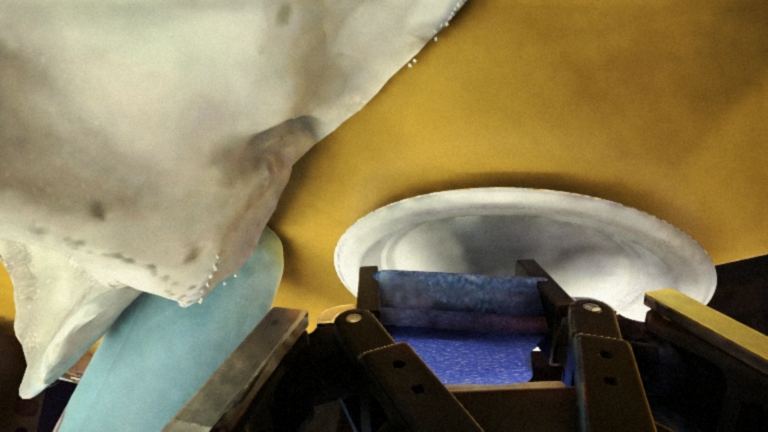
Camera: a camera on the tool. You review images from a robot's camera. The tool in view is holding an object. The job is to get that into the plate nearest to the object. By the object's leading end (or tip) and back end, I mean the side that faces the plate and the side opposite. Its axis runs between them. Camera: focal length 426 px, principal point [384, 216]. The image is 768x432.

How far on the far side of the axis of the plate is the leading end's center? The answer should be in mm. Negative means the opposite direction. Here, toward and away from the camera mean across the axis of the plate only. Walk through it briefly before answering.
Leading end at [455, 317], plate at [503, 297]
Gap along the axis ≈ 20.5 mm
Pushed straight in, it lands at [459, 276]
Its miss has a component of 17.1 px to the near side
Scale that way ≈ 0.85 px/mm
Offset = 17.1 / 0.85 = 20.1 mm
So: -20.1
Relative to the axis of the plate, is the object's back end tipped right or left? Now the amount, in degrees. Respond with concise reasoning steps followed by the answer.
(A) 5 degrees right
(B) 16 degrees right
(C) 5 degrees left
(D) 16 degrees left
Leading end at [455, 317]
20 mm back along its center line: [456, 363]
If it were straight, that would be at [451, 362]
The difference has a component of 4.6 px right
At about 2.38 px/mm, that's 4.6 / 2.38 = 1.9 mm
Its back end leans asin(1.9 / 20) = 5° that way, so its leading end points left
So: A
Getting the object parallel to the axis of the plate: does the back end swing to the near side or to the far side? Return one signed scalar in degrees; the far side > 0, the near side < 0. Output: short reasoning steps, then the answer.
Leading end at [455, 317]
20 mm back along its center line: [456, 363]
If it were straight, that would be at [451, 362]
The difference has a component of 0.8 px to the far side
At about 0.64 px/mm, that's 0.8 / 0.64 = 1.2 mm
Its back end leans asin(1.2 / 20) = 3° that way, so its leading end points to the near side
So: -3
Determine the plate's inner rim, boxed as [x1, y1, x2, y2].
[360, 216, 678, 346]
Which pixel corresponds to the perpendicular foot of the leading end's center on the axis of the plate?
[501, 337]
